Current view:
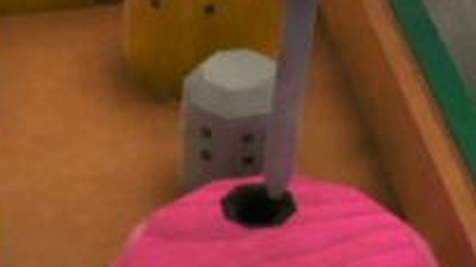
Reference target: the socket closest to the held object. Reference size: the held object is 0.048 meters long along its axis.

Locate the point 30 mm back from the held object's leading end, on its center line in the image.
(299, 12)
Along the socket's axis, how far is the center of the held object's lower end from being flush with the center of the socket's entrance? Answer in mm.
1 mm
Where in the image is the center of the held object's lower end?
(274, 196)
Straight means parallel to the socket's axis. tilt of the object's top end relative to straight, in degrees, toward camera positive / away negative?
+3°
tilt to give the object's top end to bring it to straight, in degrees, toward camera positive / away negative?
-3°
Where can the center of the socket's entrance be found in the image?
(258, 205)
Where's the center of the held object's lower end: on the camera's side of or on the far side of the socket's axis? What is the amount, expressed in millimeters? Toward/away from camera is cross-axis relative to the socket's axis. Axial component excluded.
Far side, 1 mm
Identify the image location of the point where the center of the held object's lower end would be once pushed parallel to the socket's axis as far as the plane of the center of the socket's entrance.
(274, 201)
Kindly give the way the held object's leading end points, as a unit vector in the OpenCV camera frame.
[-0.05, 0.72, 0.69]
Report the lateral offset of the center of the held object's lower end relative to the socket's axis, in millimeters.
2 mm
